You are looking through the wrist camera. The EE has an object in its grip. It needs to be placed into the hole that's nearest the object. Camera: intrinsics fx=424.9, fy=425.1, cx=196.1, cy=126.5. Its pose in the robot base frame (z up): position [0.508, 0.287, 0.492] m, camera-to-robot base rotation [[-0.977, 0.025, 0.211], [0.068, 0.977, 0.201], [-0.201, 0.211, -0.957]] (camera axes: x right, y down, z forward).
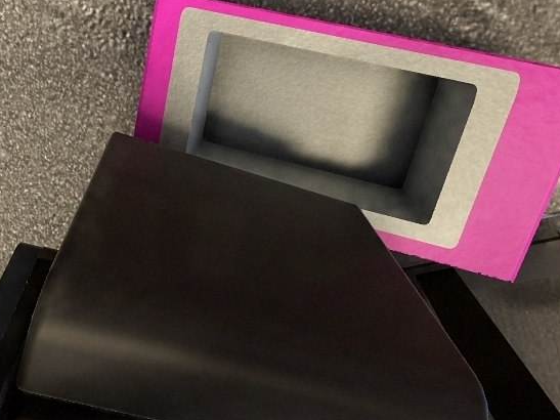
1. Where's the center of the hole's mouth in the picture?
[318, 127]
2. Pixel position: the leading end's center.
[216, 229]
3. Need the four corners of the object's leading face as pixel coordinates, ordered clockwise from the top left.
[113, 129], [361, 205], [303, 311], [77, 252]
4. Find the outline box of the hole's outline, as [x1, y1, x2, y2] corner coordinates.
[182, 29, 480, 226]
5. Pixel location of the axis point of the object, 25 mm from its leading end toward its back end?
[223, 292]
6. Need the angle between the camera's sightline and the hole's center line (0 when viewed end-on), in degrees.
13
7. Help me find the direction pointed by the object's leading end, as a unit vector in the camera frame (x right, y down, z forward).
[-0.01, -0.35, 0.94]
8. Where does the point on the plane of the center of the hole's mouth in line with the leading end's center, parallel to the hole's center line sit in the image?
[222, 213]
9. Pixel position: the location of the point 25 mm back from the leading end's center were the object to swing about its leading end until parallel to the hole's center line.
[199, 277]
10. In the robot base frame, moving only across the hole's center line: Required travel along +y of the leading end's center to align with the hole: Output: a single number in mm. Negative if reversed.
-26.2
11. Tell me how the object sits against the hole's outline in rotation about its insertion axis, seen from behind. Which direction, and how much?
Clockwise, 8 degrees
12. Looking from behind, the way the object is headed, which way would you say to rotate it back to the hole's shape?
Counterclockwise.
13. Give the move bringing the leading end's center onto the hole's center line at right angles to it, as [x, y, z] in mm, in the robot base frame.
[-28.6, -26.2, 0.0]
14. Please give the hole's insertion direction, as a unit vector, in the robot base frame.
[0.00, 0.00, -1.00]
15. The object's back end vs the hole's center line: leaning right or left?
Right
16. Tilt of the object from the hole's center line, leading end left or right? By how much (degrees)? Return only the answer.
13° left
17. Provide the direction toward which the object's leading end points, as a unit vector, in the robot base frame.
[0.20, -0.16, -0.97]
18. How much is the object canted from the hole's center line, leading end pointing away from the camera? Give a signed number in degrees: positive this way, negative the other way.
-7
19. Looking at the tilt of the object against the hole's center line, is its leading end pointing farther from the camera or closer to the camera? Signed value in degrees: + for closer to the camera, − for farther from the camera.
+7
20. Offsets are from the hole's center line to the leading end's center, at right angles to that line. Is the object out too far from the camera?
Yes
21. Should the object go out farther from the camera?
No
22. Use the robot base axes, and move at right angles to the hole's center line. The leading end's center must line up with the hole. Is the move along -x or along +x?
-x
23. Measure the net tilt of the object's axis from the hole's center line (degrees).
15
